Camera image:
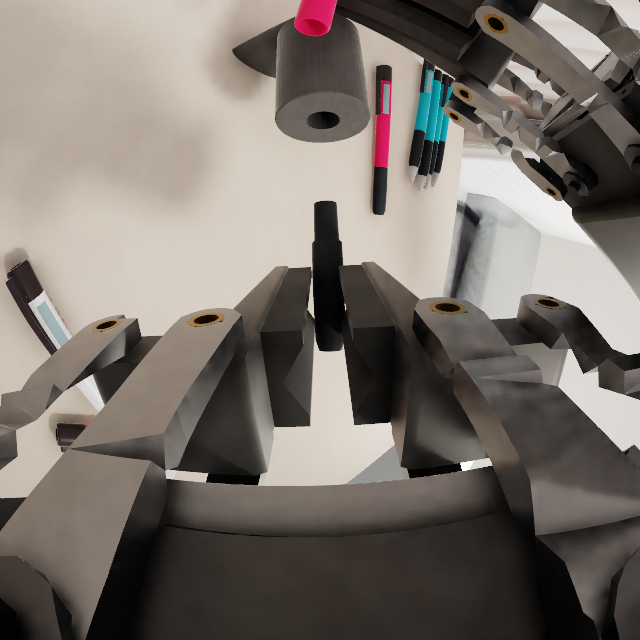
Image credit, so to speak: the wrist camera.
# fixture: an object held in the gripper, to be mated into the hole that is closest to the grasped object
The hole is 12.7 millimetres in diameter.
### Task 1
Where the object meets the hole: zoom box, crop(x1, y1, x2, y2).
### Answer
crop(210, 90, 520, 400)
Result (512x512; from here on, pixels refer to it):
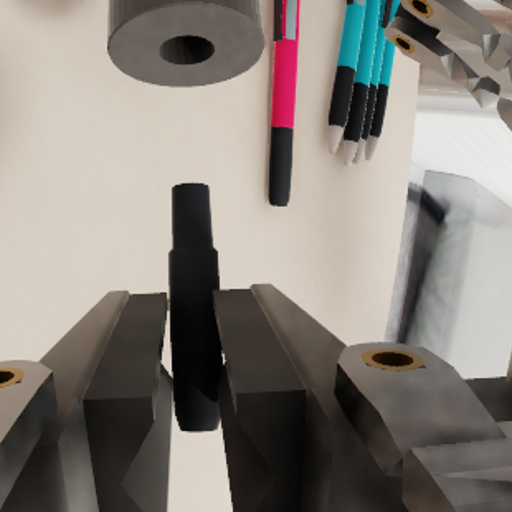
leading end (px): (190, 188)
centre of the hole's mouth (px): (186, 50)
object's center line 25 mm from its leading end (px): (195, 305)
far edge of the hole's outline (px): (187, 64)
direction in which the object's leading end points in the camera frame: [-0.04, -1.00, -0.05]
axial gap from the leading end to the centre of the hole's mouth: 35 mm
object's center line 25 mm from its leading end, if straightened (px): (195, 304)
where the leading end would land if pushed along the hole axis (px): (184, 52)
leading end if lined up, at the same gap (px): (193, 186)
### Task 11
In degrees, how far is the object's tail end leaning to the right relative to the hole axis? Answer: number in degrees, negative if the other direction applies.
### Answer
-0.2
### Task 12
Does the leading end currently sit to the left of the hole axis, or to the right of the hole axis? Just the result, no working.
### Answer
left
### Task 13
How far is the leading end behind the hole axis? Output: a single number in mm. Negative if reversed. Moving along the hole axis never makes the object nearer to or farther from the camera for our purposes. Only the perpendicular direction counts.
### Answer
1
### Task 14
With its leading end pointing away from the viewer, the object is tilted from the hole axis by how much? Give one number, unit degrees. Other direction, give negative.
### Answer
-2.3
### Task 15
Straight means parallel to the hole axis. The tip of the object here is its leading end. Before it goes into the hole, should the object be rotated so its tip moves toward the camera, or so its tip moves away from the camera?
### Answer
It should be rotated so its tip moves away from the camera.
